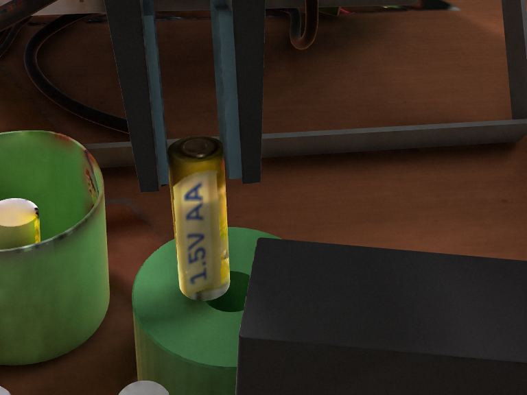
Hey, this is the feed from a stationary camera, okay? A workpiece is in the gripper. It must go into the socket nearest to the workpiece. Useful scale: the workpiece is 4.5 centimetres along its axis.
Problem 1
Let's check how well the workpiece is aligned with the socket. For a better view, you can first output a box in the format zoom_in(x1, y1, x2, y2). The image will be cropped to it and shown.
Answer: zoom_in(90, 130, 320, 360)
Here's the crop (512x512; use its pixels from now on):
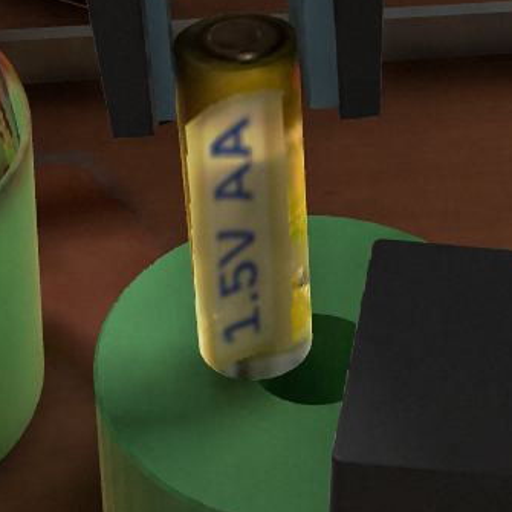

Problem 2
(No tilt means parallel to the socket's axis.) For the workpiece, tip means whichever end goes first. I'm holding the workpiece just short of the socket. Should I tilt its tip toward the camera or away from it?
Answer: Away from the camera.

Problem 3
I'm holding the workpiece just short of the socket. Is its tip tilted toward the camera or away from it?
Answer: Toward the camera.

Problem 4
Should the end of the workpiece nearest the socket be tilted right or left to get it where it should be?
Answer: left

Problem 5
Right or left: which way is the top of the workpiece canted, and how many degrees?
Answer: Left, 4 degrees

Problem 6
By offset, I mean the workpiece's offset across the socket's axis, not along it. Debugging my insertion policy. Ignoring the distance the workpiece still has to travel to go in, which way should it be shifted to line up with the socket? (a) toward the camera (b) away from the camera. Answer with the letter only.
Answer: b
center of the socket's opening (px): [313, 355]
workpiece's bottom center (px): [255, 344]
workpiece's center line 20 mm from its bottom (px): [246, 216]
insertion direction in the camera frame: [-0.06, 0.78, 0.63]
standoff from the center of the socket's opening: 3.8 mm
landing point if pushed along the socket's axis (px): [255, 365]
